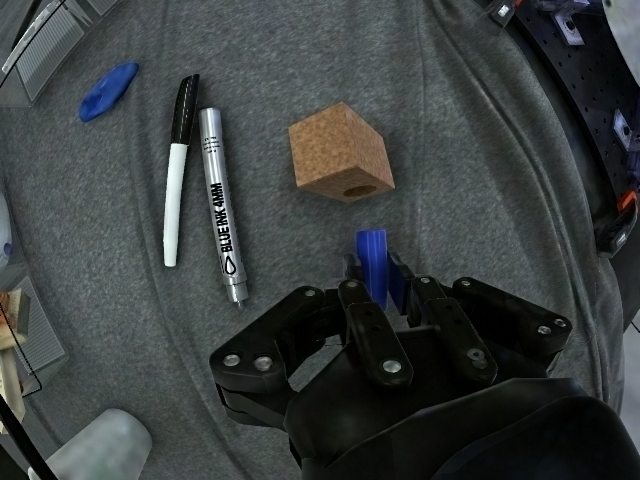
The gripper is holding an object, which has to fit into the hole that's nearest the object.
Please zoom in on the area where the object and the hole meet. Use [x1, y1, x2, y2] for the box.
[280, 160, 430, 310]
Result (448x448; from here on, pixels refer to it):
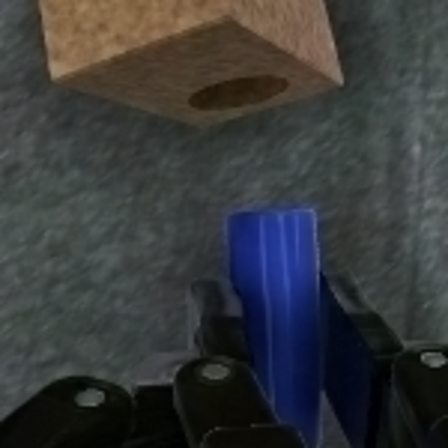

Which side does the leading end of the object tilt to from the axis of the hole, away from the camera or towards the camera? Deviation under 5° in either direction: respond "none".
towards

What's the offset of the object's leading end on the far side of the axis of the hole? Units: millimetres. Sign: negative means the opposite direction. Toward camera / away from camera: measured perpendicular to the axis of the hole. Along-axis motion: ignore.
8.8

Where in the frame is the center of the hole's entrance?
[238, 93]

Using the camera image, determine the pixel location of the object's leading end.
[270, 210]

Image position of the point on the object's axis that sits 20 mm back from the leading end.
[274, 314]

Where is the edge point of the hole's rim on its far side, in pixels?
[241, 106]

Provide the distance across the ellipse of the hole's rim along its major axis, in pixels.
103

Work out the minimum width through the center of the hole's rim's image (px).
28

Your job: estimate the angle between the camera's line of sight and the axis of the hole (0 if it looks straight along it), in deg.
74.1

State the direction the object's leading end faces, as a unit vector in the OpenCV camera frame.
[-0.05, -1.00, -0.02]

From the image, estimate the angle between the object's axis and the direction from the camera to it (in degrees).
89.6

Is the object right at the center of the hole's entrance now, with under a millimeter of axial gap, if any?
no

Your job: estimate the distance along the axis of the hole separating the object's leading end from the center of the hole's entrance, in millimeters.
21.6

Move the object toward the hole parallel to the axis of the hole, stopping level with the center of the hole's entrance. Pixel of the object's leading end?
[248, 103]
